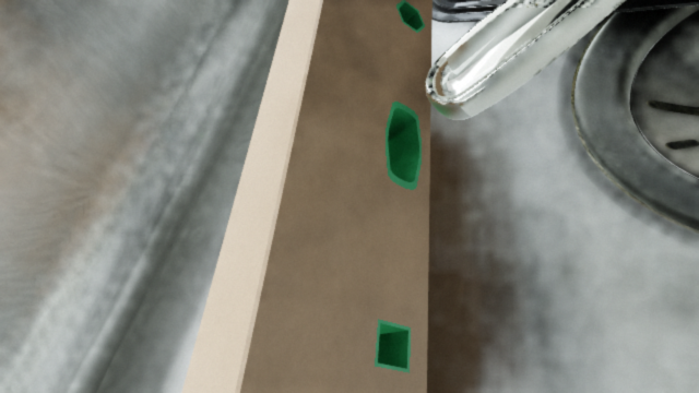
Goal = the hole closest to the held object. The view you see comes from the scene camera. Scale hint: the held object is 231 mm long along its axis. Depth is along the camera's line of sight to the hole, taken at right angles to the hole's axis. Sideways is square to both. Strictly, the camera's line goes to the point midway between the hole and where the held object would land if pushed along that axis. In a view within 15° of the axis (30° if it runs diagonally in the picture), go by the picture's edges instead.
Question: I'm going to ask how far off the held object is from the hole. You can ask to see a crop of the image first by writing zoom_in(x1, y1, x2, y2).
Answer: zoom_in(320, 0, 610, 290)
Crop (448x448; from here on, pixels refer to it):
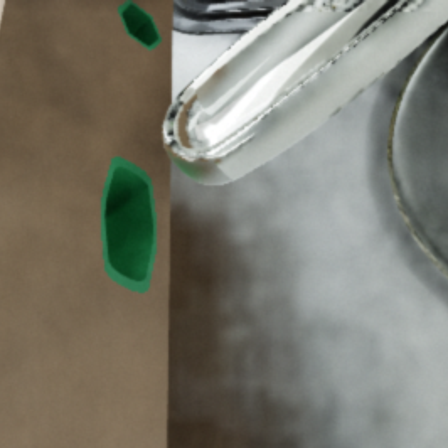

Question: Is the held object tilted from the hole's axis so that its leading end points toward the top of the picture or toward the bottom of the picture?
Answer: Down

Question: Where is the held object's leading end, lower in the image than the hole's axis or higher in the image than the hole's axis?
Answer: Higher

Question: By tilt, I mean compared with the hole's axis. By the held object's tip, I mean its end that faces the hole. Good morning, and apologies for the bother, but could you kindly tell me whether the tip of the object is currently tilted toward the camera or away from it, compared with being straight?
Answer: Toward

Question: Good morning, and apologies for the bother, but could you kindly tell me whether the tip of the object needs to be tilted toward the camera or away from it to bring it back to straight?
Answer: Away
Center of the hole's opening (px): (129, 222)
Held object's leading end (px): (173, 158)
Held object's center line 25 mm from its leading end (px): (325, 43)
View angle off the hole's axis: 51°
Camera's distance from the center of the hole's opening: 10.7 cm
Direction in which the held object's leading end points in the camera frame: [-0.70, 0.49, 0.53]
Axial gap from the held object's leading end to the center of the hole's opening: 13.0 mm
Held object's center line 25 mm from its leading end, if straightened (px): (318, 54)
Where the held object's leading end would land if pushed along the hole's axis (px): (118, 198)
